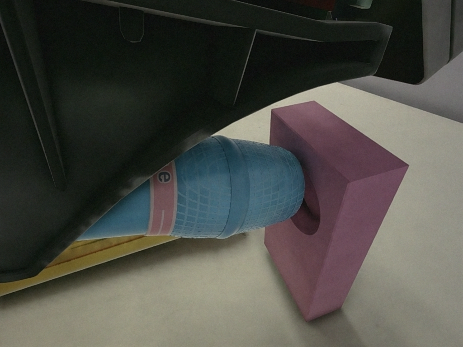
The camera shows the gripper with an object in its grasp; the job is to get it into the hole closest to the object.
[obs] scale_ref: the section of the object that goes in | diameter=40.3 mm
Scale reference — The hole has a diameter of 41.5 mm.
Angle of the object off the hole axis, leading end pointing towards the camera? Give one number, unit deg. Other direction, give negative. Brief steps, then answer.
If it were straight, the object would be seen about 67° from end-on
It's seen about 52° from end-on
Its tail end leans 67 - 52 = 15° towards the camera, so its leading end points away from the camera
Answer: -15
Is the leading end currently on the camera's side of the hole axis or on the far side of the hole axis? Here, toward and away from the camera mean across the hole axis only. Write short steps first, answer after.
Leading end at [283, 183], hole at [297, 196]
Gap along the axis ≈ 6.3 mm
Pushed straight in, it lands at [294, 180]
Its miss has a component of 2.5 px towards the camera
Scale that way ≈ 0.83 px/mm
Offset = 2.5 / 0.83 = 3.0 mm
Answer: camera's side
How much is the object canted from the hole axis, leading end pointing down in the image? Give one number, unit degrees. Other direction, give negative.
9
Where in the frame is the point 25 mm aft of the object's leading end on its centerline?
[241, 185]
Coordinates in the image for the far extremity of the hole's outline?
[282, 199]
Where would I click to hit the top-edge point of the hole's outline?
[285, 159]
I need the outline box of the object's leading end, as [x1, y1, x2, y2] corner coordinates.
[264, 150, 307, 216]
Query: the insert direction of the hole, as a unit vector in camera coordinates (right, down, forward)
[0.95, -0.24, 0.22]
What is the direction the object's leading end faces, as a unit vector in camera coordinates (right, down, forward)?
[0.89, -0.02, 0.46]
